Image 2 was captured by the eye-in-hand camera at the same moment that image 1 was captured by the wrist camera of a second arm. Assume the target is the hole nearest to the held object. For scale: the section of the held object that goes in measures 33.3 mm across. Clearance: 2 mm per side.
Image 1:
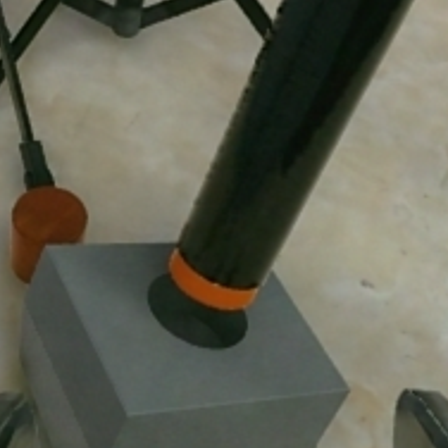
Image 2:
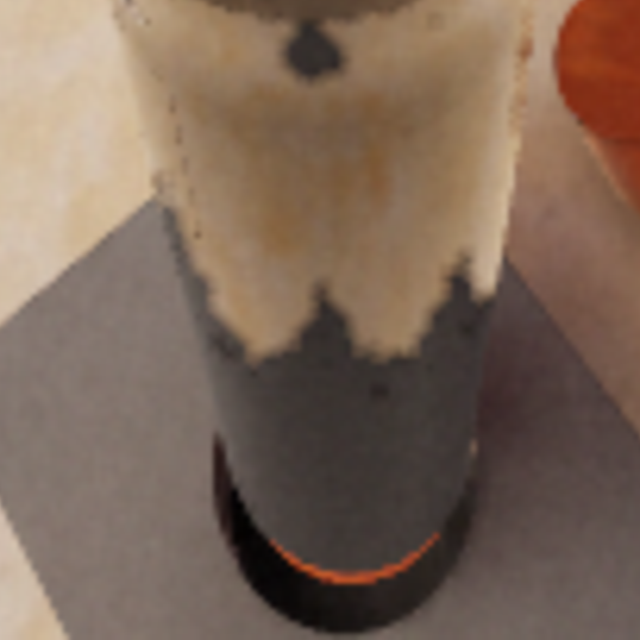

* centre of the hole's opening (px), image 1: x=197, y=309
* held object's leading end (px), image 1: x=211, y=280
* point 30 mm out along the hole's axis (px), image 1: x=230, y=245
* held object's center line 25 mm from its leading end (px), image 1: x=238, y=223
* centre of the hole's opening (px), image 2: x=344, y=464
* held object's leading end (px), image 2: x=349, y=440
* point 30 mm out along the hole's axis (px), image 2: x=325, y=405
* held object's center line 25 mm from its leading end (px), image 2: x=346, y=385
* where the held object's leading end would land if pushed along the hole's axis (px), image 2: x=356, y=464
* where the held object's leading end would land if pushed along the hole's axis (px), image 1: x=198, y=306
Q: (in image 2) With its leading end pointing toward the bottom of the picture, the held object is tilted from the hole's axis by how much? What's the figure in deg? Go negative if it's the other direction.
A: 1
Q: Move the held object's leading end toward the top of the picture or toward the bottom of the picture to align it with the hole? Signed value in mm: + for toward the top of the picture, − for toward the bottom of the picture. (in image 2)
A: -0.1
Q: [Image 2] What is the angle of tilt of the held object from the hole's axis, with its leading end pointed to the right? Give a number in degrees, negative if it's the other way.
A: -4
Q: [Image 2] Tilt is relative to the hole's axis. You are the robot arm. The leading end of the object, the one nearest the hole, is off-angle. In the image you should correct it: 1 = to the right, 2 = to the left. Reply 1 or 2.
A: 1
